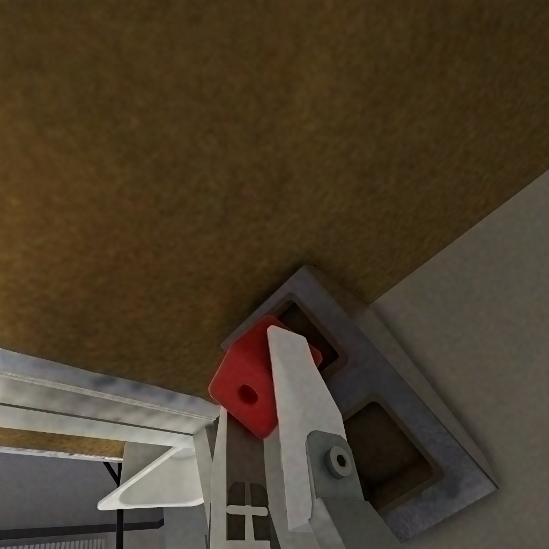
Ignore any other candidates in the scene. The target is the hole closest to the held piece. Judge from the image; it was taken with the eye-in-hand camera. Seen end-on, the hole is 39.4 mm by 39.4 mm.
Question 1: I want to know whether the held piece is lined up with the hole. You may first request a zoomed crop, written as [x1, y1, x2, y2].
[220, 260, 380, 420]
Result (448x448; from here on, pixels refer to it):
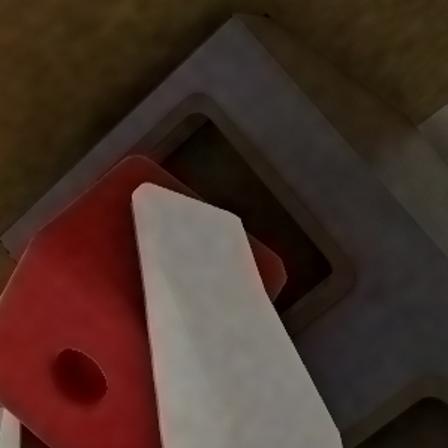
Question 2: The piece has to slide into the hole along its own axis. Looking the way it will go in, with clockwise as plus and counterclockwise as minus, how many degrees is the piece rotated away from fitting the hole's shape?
-12°
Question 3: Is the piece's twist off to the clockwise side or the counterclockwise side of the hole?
counterclockwise
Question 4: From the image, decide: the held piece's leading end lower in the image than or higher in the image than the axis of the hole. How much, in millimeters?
lower, 0.1 mm
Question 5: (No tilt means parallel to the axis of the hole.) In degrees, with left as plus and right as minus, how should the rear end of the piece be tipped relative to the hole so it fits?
-5°
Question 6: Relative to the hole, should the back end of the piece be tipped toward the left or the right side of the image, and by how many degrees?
Toward the right side, 5 degrees
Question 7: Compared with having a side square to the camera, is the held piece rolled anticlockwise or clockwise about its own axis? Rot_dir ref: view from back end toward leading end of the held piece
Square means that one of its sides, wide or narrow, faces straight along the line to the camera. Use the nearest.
anticlockwise
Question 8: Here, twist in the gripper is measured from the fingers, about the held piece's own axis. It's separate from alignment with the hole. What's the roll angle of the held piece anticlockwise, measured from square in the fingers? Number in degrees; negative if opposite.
11
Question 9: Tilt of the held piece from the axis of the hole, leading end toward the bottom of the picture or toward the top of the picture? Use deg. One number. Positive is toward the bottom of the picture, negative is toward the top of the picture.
-17
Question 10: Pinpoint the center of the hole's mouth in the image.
(191, 253)
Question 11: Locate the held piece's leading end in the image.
(173, 266)
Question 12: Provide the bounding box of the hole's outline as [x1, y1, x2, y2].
[59, 104, 340, 402]
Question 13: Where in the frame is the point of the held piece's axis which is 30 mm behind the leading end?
(89, 365)
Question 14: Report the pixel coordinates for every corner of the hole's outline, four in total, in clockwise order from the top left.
(59, 234), (199, 104), (340, 275), (183, 402)
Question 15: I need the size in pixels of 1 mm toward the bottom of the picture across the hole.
5.4
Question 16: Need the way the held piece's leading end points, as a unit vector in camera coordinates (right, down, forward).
[0.44, -0.27, 0.86]
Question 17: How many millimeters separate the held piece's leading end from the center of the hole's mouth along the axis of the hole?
10.1 mm
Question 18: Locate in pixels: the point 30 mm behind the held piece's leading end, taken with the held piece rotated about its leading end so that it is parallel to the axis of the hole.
(101, 311)
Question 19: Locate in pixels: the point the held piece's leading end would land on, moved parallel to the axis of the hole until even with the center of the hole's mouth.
(192, 254)
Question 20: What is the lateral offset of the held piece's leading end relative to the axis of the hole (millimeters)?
0.2 mm
